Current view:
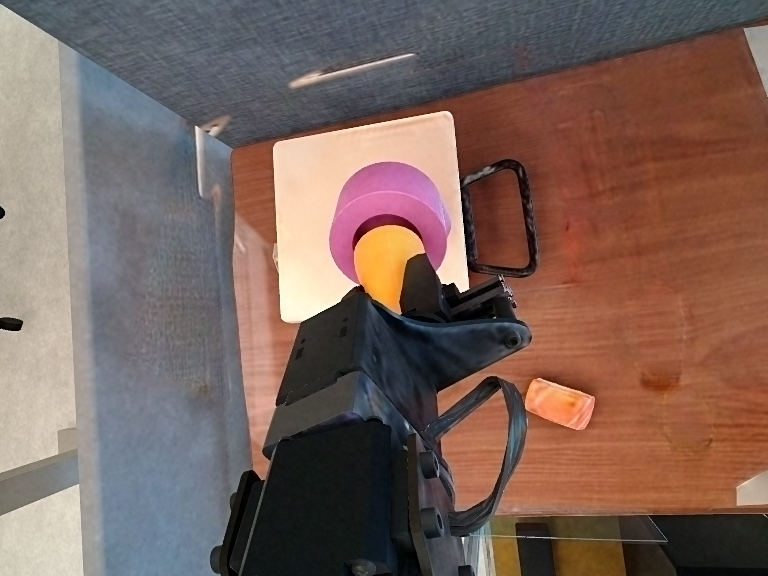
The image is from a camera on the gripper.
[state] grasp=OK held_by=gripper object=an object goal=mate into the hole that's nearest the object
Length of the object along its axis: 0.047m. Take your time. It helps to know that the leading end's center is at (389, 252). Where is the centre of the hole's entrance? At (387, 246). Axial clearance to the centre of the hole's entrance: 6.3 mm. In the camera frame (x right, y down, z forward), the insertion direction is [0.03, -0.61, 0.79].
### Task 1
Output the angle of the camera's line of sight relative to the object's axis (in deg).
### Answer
41 degrees

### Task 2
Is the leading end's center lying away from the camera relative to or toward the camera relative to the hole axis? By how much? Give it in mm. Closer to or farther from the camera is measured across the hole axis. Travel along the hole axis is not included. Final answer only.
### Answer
0.0 mm

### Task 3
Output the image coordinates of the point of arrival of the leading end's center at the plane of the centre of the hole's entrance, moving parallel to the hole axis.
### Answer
(389, 246)

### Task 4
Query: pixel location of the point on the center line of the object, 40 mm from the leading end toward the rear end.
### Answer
(399, 309)

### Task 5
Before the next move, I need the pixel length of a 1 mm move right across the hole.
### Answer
1.9

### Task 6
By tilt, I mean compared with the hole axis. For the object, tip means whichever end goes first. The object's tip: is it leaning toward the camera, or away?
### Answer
toward

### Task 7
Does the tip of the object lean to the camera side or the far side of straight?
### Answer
It leans to the camera side, by 7°.

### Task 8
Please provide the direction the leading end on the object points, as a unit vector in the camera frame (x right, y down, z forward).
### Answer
[-0.11, -0.70, 0.71]

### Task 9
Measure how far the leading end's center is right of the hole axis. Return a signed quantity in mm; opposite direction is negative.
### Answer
0.7

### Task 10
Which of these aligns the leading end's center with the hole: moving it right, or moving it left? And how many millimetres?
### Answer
left, 0.7 mm
